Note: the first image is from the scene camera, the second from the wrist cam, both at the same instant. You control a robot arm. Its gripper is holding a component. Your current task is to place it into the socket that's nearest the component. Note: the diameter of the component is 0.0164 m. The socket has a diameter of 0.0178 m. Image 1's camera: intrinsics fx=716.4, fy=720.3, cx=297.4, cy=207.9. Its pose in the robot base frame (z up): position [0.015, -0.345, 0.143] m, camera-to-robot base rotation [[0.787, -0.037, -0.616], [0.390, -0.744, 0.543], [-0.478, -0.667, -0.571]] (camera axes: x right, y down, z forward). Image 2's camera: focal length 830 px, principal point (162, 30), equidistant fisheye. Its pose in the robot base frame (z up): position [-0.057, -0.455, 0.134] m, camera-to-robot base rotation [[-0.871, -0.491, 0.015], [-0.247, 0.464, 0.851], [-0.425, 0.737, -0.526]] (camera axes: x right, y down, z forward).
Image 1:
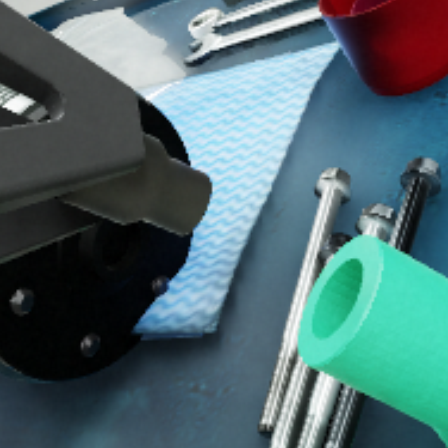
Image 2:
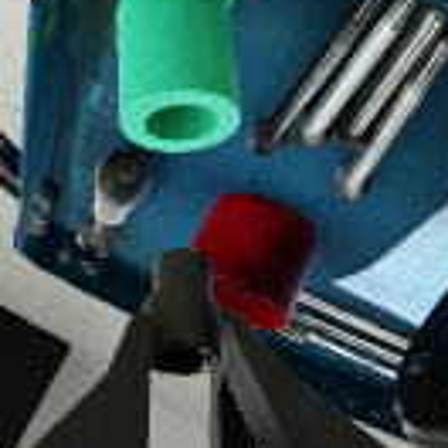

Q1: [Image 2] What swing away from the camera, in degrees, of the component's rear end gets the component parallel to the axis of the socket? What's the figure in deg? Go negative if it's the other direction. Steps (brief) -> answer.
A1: If it were straight, the component would be seen about 70° from end-on
It's seen about 58° from end-on
Its rear end leans 70 - 58 = 12° toward the camera, so its leading end points away from the camera
Answer: 12

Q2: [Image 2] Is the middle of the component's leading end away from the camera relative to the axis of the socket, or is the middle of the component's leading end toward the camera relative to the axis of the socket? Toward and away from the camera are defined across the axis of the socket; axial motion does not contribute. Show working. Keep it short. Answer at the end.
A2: Image 2: leading end at (184, 260), socket at (181, 123)
Image 1: leading end at (196, 205), socket at (336, 298)
Let g be the gap along the axis, d the offset away from image 2's camera, and s the offset to the right in image 2
s ≈ -1.7 mm
In image 2 it looks 30.8 mm out along the axis: 0.87 g + 0.49 d = 30.8
In image 1 it looks -3.0 mm across the axis (down is positive): -0.72 d + 0.69 s = -3.0
Solving: g = 34.0 mm, d = 2.5 mm
Answer: away
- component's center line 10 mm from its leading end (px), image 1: (148, 185)
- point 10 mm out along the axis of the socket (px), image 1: (295, 276)
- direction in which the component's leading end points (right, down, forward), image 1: [0.79, 0.36, 0.49]
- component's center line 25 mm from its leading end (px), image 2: (180, 361)
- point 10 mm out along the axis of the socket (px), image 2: (184, 160)
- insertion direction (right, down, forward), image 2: [-0.06, -0.81, 0.59]
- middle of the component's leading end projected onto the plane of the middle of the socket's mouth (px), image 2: (174, 128)
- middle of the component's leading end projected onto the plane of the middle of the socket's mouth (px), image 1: (342, 284)

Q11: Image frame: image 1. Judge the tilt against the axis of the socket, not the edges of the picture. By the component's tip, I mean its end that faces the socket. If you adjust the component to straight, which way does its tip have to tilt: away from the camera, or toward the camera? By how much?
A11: Toward the camera, 12 degrees

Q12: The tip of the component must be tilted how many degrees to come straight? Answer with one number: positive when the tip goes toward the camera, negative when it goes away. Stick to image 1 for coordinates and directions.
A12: +12°
